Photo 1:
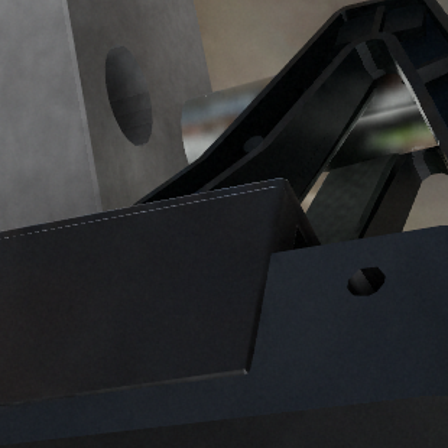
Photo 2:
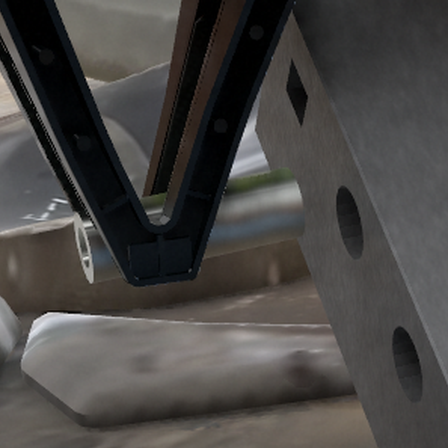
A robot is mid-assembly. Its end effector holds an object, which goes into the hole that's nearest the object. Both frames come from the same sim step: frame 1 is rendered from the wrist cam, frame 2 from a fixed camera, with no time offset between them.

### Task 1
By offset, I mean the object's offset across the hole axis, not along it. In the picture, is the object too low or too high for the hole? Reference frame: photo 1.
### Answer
It's too low in the picture.
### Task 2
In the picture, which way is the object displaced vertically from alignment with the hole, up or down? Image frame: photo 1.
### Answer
Down
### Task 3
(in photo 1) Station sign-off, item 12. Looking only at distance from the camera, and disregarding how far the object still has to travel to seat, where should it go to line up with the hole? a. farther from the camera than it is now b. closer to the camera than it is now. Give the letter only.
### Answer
b
